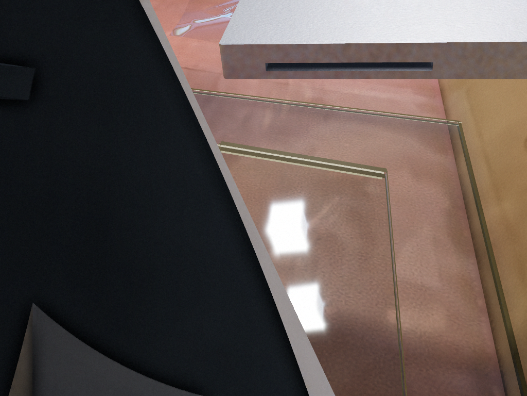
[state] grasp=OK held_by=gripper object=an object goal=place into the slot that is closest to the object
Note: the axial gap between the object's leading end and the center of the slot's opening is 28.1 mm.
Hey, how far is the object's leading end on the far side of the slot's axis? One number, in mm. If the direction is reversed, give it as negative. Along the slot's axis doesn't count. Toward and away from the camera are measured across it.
16.1
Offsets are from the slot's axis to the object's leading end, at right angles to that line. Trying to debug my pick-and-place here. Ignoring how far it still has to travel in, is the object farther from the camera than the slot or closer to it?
Farther
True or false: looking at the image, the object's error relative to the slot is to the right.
False
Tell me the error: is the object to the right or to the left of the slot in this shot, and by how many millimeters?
To the left, 10.0 millimeters
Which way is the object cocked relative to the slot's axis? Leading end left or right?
left
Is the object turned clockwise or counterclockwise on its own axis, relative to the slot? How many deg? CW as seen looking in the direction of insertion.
clockwise, 10 degrees
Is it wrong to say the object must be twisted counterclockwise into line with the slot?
No
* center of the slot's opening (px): (347, 66)
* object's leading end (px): (302, 156)
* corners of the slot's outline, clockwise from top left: (265, 62), (433, 62), (432, 70), (265, 71)
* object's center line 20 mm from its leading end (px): (297, 199)
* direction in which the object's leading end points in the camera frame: [0.12, -0.65, 0.75]
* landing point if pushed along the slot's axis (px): (310, 107)
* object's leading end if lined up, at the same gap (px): (342, 114)
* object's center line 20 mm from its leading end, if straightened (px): (294, 199)
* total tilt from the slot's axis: 2 degrees
